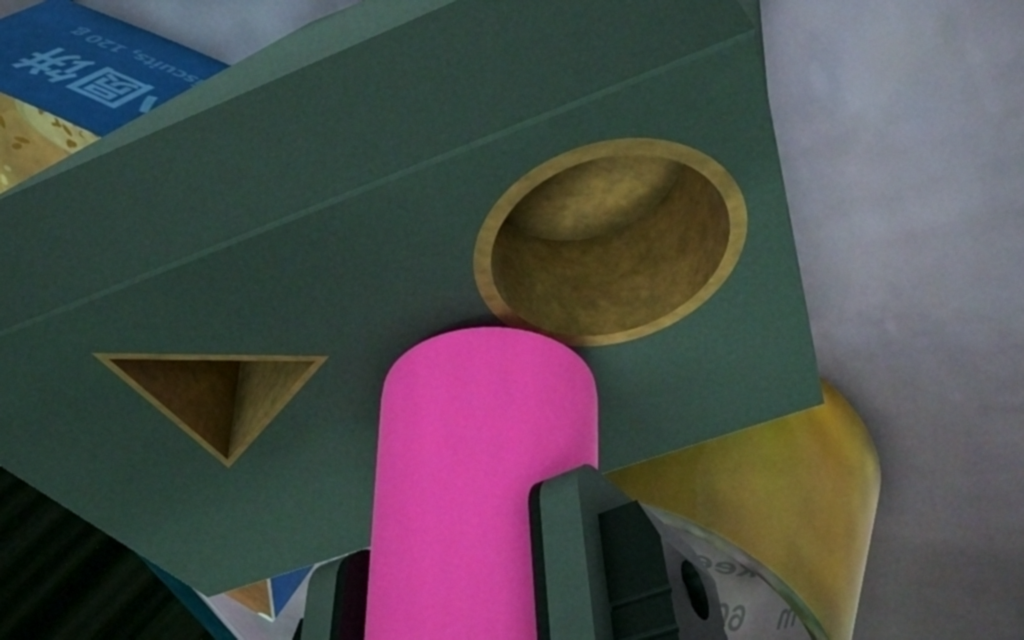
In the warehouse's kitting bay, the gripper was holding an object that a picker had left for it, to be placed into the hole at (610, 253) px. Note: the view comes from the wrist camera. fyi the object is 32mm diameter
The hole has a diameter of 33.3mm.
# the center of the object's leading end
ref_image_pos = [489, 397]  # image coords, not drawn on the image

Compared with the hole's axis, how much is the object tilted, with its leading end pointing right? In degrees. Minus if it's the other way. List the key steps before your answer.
Leading end at [489, 397]
30 mm back along its center line: [489, 587]
If it were straight, that would be at [514, 583]
The difference has a component of 24.7 px left
At about 7.92 px/mm, that's 24.7 / 7.92 = 3.1 mm
Its rear end leans asin(3.1 / 30) = 6° that way, so its leading end points right
Final answer: +6

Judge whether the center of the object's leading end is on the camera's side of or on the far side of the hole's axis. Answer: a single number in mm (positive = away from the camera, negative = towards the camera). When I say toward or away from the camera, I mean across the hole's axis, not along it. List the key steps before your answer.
Leading end at [489, 397], hole at [610, 253]
Gap along the axis ≈ 5.7 mm
Pushed straight in, it lands at [485, 369]
Its miss has a component of 87.3 px away from the camera
Scale that way ≈ 4.7 px/mm
Offset = 87.3 / 4.7 = 18.6 mm
Final answer: +18.6

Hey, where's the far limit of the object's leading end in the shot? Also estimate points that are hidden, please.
[507, 457]

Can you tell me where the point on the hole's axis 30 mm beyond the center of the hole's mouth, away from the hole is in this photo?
[663, 429]

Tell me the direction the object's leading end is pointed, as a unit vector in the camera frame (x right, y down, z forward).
[-0.02, -0.73, 0.68]

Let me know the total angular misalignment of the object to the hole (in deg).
6
